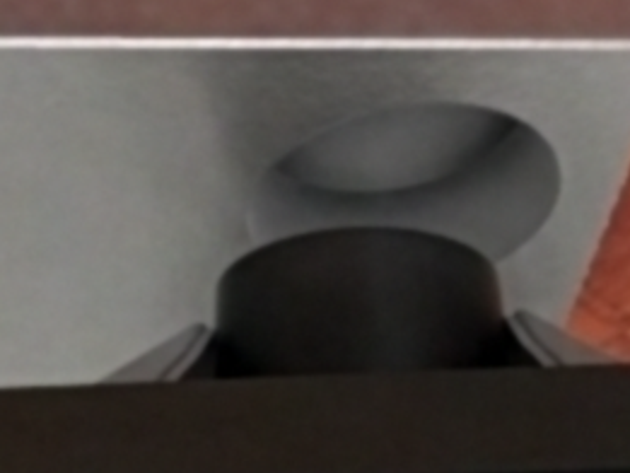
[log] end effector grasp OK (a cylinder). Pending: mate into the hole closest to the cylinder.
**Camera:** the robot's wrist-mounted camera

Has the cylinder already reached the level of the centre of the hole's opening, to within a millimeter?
No

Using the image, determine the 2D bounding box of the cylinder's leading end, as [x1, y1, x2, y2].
[214, 224, 500, 344]

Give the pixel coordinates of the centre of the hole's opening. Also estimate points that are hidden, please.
[405, 203]

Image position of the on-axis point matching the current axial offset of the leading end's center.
[418, 278]

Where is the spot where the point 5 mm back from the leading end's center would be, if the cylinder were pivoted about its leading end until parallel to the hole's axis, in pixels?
[364, 335]

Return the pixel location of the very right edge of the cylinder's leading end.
[500, 277]

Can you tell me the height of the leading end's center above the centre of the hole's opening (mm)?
8.7 mm

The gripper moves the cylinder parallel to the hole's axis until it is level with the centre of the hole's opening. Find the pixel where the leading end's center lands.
[347, 212]

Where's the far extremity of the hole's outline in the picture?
[417, 290]

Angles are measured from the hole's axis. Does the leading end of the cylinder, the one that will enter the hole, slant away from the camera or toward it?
toward

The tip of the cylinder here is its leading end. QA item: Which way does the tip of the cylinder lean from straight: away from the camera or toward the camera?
The tip leans 8° toward the camera.

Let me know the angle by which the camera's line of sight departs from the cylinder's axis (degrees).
67°

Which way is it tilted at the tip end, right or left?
right

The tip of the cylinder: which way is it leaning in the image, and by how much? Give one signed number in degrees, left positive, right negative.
-6°

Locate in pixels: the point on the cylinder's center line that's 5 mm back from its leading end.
[359, 339]

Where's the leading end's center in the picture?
[357, 288]
